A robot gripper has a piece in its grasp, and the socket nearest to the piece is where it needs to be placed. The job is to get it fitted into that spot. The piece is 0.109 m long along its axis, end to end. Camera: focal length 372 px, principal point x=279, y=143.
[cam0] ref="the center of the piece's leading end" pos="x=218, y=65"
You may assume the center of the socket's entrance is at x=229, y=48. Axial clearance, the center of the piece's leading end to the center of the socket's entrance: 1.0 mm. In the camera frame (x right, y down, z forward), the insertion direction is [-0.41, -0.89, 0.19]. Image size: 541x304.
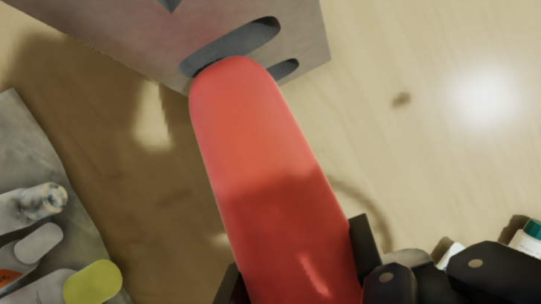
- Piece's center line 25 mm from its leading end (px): x=243, y=123
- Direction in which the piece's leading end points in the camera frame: [-0.39, -0.90, 0.19]
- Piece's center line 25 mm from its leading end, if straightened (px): x=244, y=123
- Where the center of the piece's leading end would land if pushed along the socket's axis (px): x=217, y=63
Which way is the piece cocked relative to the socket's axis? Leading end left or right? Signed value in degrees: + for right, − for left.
1
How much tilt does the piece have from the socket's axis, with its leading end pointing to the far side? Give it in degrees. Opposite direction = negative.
0
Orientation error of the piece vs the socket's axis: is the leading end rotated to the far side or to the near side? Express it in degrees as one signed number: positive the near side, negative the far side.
0
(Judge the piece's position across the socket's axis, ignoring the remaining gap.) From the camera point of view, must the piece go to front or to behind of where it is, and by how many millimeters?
To front, 6.6 mm
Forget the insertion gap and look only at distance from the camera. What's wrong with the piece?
Too far from the camera.
